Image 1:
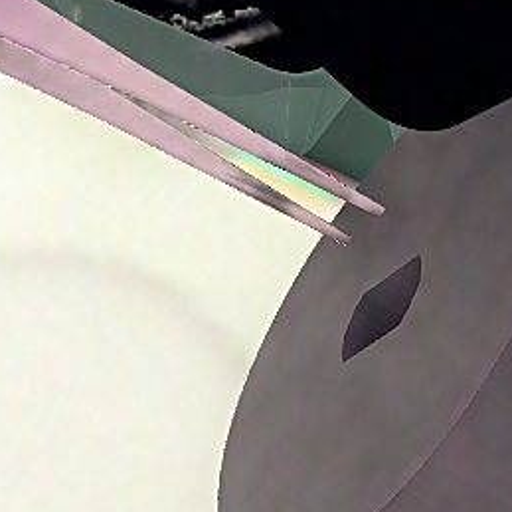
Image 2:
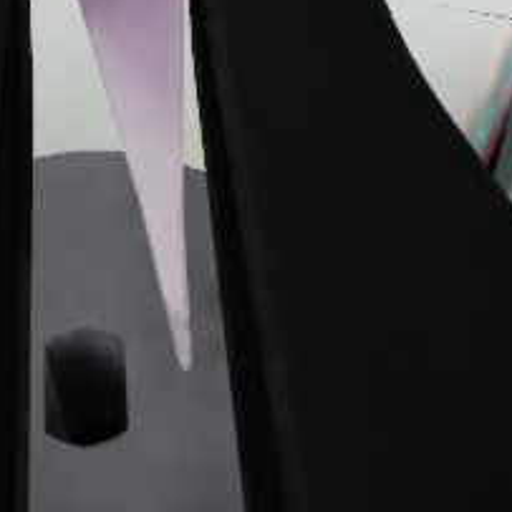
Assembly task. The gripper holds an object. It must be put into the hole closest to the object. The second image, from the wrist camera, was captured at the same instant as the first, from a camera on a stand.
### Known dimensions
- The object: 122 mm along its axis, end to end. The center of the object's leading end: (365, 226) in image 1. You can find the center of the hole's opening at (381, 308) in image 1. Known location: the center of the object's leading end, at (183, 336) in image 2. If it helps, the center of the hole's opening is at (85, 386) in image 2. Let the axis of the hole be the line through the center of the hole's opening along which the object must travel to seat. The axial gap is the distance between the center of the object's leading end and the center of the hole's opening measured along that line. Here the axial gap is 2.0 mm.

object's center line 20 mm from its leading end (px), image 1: (144, 105)
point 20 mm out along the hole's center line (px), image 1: (160, 176)
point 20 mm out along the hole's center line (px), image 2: (55, 268)
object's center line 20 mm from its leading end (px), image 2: (163, 198)
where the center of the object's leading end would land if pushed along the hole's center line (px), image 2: (185, 347)
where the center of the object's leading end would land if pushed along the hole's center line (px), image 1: (385, 239)

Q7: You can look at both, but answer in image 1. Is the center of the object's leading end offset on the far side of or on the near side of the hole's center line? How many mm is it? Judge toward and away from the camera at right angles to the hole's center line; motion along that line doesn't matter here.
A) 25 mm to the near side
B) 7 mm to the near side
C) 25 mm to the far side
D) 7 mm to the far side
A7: D

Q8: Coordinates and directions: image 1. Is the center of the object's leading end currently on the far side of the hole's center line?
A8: yes

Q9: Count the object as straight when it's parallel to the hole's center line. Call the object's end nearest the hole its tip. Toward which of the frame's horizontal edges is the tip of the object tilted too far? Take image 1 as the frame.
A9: Toward the top edge

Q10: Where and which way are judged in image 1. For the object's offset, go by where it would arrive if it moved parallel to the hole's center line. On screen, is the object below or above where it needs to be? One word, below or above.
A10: above

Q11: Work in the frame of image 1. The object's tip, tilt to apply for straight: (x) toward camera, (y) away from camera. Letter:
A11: y

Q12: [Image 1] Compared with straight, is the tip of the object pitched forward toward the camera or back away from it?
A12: The tip is pitched forward toward the camera.

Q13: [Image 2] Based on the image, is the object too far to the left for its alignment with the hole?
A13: No
